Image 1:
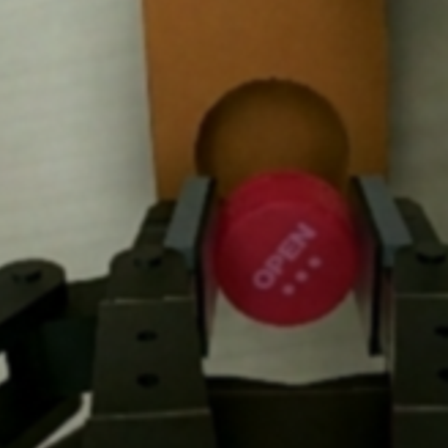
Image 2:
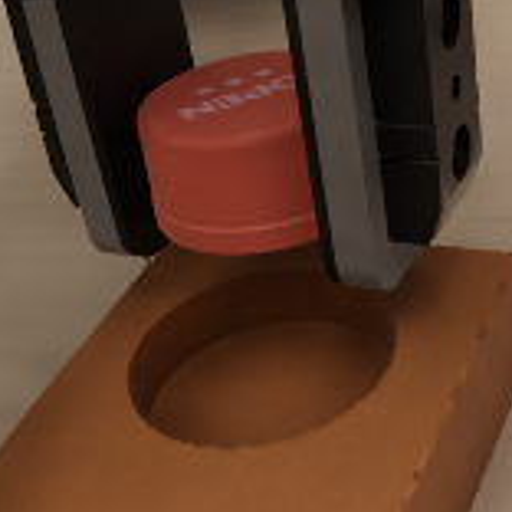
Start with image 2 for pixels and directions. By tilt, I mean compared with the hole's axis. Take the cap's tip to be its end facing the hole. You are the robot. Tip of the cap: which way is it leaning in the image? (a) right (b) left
b

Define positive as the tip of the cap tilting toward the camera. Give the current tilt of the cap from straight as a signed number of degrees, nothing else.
3

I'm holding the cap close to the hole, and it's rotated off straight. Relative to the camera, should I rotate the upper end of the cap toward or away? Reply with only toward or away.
toward

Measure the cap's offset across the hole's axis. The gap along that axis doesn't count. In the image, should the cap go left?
Yes

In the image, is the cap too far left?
No

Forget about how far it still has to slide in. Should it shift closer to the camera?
Yes
